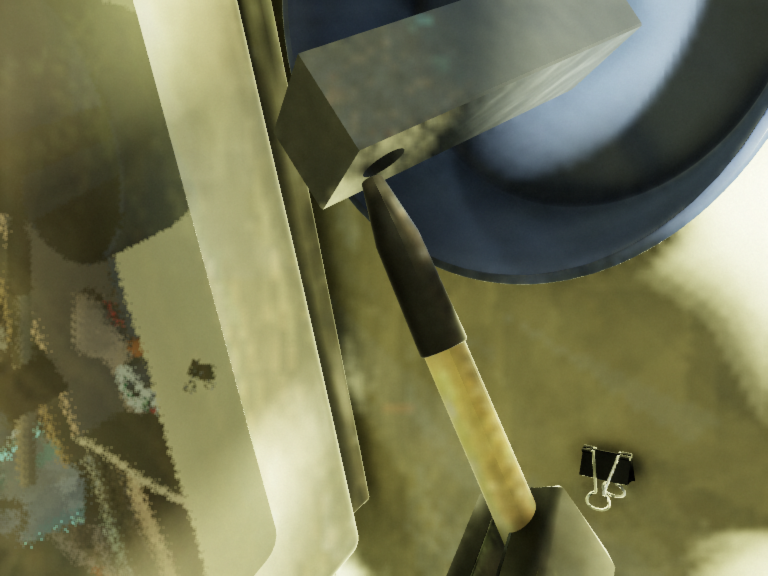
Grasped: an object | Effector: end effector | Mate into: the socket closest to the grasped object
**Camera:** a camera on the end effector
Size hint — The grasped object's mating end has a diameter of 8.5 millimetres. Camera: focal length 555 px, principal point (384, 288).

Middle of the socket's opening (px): (383, 163)
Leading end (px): (371, 178)
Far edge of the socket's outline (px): (386, 168)
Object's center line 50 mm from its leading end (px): (480, 432)
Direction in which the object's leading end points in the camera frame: [-0.39, -0.92, 0.07]
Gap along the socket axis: 1 mm
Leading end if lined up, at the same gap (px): (387, 169)
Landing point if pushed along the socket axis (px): (367, 172)

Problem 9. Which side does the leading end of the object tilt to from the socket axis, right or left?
Right

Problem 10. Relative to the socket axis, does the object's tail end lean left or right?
Left

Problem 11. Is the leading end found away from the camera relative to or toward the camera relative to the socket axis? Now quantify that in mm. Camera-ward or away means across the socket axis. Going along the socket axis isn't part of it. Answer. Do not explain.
Toward, 1 mm

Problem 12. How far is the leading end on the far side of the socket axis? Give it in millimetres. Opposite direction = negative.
-1

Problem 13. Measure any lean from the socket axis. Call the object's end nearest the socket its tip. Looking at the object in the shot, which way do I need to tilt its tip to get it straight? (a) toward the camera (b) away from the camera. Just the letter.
a

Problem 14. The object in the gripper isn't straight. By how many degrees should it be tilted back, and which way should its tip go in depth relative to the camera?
1.9°, tip toward the camera
